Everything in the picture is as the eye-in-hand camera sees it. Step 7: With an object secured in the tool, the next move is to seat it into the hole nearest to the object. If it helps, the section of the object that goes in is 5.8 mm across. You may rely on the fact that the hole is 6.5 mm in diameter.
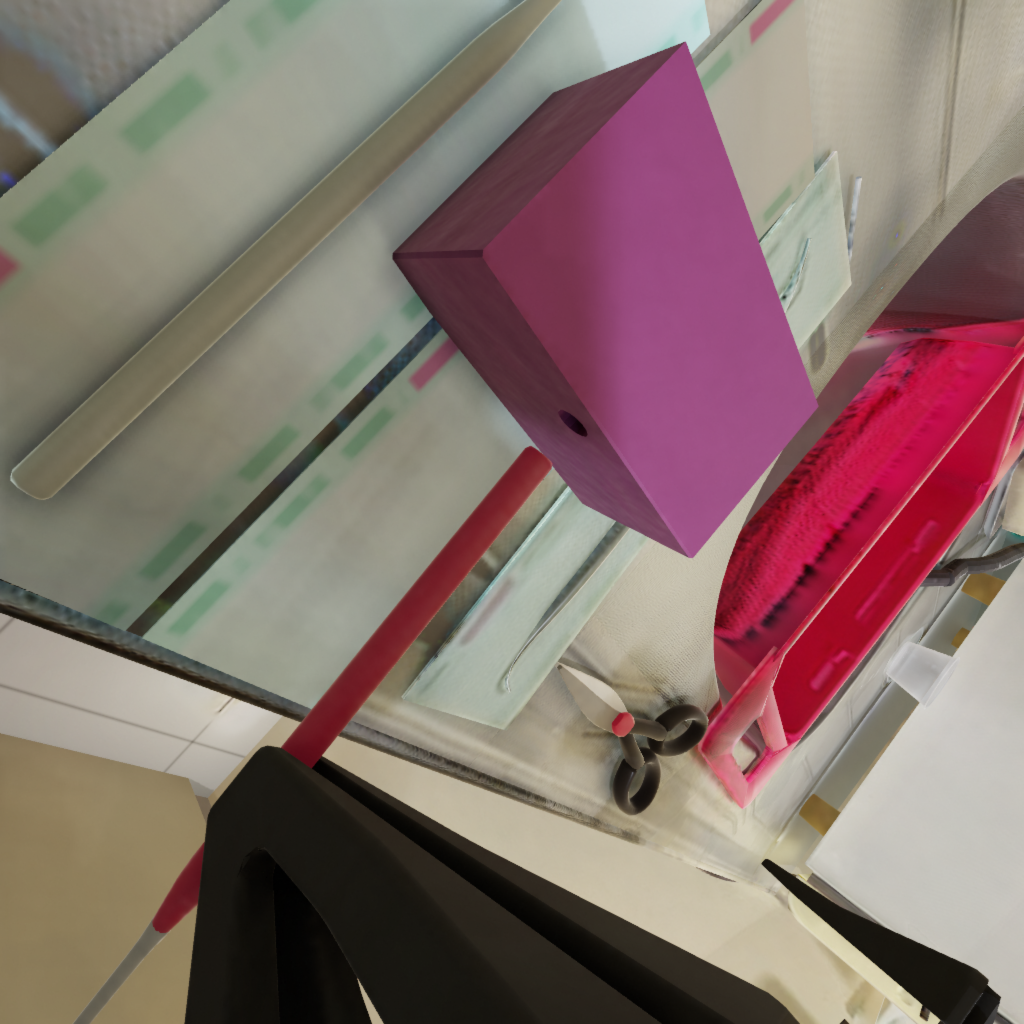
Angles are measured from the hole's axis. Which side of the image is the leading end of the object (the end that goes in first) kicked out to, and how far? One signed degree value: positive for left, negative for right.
3°
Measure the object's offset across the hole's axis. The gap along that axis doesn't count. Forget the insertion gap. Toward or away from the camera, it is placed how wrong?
Too much toward the camera
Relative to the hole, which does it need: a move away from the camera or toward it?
away
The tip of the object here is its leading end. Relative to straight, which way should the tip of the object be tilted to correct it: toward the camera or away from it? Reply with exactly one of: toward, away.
away
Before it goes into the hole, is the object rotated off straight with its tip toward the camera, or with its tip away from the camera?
It's rotated with its tip toward the camera.
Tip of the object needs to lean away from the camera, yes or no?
Yes
